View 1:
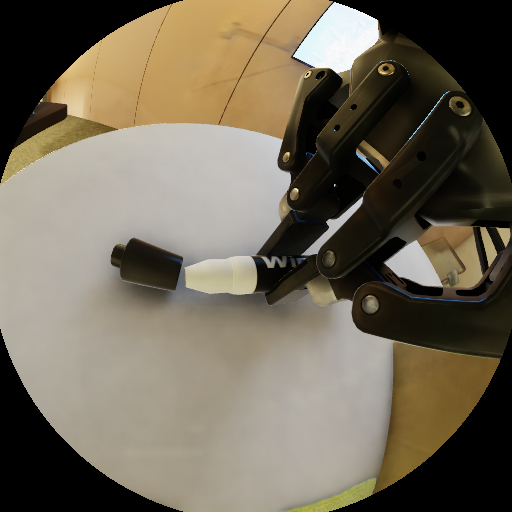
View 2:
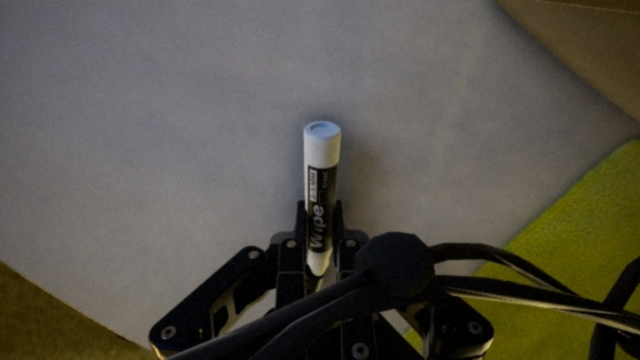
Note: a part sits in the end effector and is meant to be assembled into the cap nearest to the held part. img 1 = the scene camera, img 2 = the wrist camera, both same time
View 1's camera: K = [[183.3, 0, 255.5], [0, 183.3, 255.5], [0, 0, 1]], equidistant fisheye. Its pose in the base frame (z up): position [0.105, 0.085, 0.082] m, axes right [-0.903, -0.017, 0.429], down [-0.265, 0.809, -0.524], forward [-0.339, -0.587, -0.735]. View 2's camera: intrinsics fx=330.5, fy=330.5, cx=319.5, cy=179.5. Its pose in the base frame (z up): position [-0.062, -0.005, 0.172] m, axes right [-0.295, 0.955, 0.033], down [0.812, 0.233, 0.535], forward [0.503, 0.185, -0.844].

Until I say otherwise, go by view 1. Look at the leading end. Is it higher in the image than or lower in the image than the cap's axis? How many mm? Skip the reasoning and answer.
1 mm lower
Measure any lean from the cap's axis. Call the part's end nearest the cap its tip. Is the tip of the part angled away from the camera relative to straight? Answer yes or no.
no
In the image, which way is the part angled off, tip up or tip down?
Tip down
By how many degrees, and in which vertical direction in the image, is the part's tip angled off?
16° down
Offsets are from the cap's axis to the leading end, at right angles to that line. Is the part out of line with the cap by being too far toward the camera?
Yes
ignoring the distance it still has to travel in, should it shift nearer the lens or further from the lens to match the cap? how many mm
further from the lens, 3 mm
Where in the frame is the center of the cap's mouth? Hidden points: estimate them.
(178, 273)
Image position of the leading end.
(185, 277)
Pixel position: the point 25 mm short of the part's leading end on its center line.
(241, 275)
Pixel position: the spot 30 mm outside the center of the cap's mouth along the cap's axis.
(243, 290)
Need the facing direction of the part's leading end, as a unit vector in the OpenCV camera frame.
[-0.90, 0.00, -0.43]
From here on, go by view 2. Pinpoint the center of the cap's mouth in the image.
(314, 271)
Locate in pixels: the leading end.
(318, 271)
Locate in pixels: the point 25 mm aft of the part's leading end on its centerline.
(319, 246)
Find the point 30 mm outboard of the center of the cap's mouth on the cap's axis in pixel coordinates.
(327, 240)
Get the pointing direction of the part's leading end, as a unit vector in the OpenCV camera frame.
[-0.02, 0.81, 0.59]
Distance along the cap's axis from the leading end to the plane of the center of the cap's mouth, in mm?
3 mm
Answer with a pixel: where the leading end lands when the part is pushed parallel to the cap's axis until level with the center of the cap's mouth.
(316, 274)
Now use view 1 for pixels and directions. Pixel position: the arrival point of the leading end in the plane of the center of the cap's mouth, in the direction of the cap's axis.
(177, 275)
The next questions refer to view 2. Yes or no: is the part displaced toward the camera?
Yes
